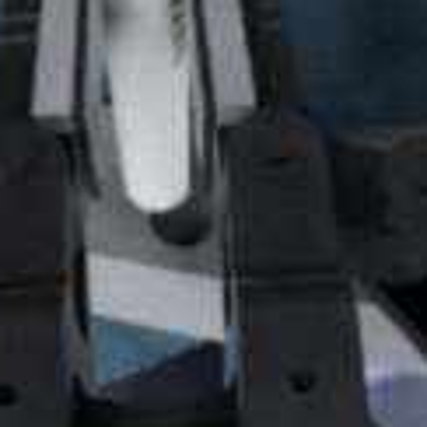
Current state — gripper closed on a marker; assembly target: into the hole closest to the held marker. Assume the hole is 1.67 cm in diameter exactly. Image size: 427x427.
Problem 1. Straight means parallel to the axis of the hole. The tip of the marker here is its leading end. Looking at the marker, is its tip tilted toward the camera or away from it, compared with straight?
away
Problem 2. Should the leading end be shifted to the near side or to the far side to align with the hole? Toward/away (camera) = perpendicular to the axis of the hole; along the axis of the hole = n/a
Near side
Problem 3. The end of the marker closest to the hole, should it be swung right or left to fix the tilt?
It should be swung right.
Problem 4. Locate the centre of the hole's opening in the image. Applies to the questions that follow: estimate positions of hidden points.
x=183, y=216
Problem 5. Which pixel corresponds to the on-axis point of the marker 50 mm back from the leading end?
x=147, y=62
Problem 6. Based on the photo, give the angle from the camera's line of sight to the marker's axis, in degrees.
26.7 deg
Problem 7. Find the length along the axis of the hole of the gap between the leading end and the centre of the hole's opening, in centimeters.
0.97 cm
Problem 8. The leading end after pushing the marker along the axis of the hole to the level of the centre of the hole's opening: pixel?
x=163, y=202
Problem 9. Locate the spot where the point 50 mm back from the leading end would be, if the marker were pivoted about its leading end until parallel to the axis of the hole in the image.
x=118, y=52
